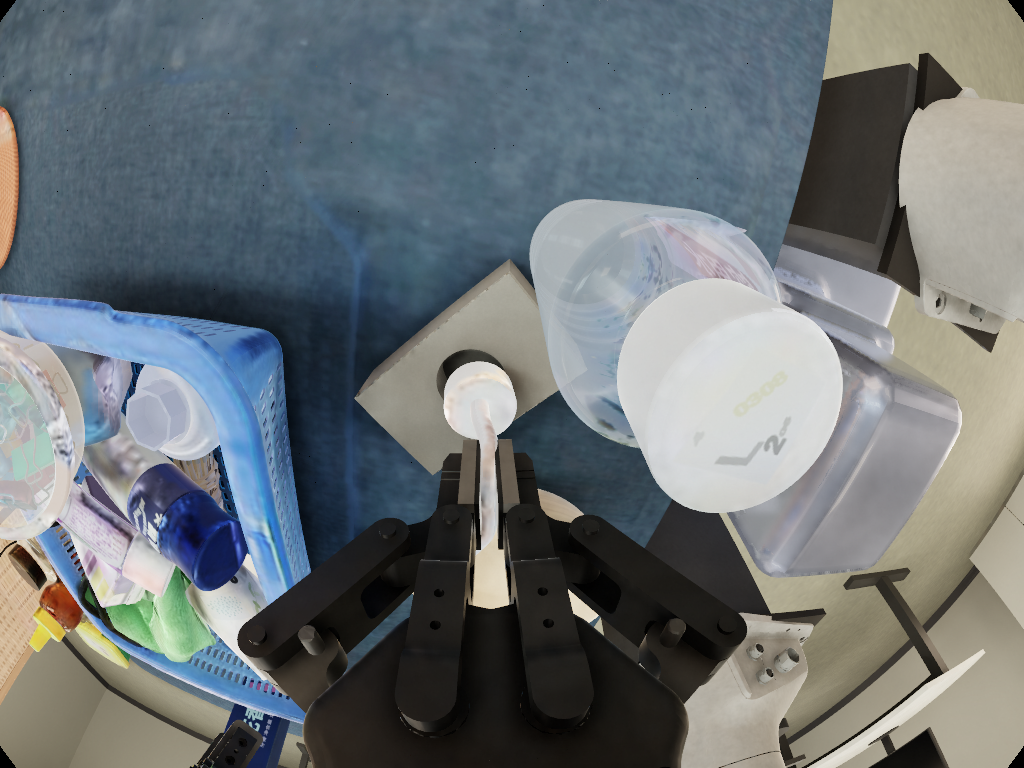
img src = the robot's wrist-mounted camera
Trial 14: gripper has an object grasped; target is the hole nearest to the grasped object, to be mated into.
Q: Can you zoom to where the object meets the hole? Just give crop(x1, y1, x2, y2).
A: crop(380, 330, 570, 520)
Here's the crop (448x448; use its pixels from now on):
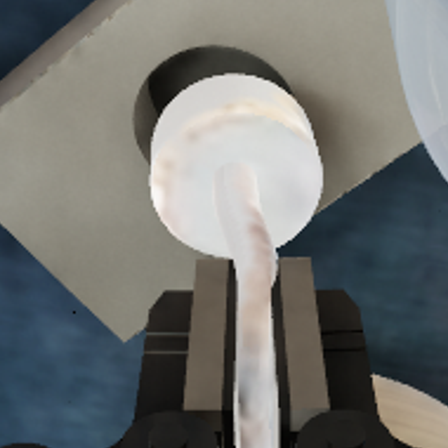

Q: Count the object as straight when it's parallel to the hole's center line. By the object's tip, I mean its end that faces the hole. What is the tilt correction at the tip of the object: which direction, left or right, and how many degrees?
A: Right, 6°

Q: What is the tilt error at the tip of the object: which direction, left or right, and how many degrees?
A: Left, 6°

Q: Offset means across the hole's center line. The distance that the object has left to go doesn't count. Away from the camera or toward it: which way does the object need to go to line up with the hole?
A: toward

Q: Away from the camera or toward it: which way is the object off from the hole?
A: away
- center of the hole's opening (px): [215, 124]
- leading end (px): [232, 145]
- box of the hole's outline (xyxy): [132, 45, 299, 197]
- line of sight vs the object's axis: 26°
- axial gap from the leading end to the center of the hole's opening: 2.4 mm
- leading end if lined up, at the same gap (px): [214, 129]
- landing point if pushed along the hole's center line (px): [233, 140]
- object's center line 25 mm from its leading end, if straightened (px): [223, 210]
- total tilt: 6°
